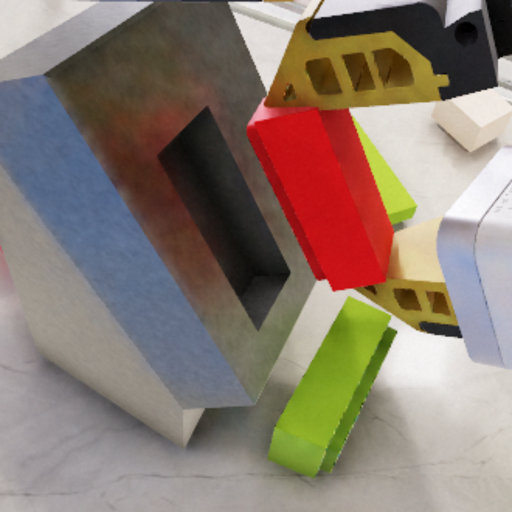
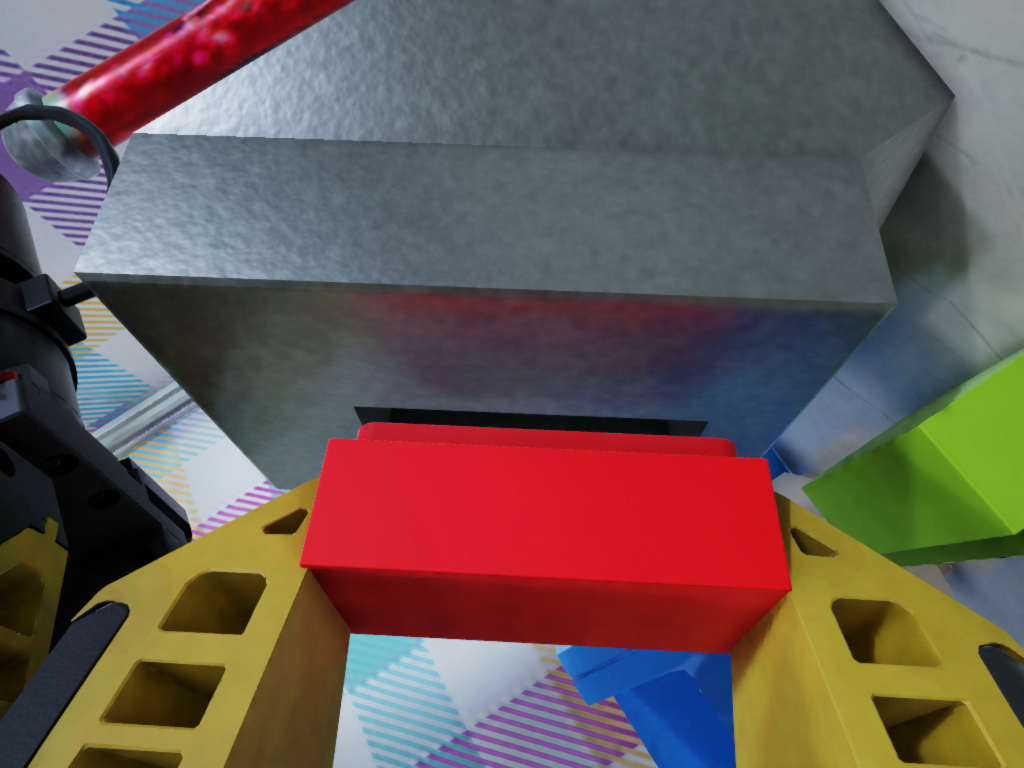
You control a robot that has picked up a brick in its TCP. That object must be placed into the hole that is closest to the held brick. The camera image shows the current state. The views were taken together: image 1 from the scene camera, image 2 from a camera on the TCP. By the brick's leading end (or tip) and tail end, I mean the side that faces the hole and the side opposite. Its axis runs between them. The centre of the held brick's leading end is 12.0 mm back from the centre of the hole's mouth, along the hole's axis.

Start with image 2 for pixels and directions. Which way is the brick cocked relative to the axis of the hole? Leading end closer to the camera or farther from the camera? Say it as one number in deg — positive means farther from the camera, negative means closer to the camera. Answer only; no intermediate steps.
7.9

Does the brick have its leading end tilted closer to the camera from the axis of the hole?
no

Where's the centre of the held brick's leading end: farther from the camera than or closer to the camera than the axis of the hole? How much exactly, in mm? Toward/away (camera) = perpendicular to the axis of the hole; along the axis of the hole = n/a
closer, 19.5 mm

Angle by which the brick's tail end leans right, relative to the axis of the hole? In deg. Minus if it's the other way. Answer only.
-0.1

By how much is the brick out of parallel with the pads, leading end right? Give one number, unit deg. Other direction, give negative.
-0.1

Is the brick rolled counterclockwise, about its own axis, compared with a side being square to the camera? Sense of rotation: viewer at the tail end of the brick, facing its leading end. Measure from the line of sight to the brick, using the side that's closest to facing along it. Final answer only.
no
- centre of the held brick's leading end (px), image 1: [292, 193]
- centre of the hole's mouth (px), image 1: [233, 223]
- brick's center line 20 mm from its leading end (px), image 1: [349, 181]
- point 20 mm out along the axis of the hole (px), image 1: [291, 216]
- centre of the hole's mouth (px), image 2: [528, 447]
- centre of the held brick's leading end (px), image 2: [543, 470]
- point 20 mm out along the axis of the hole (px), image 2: [524, 546]
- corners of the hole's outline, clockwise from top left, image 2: [353, 406], [709, 421], [671, 481], [382, 468]
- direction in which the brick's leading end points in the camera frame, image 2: [0.05, -0.81, 0.58]
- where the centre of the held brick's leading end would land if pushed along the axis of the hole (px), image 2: [544, 406]
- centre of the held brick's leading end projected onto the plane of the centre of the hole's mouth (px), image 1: [260, 197]
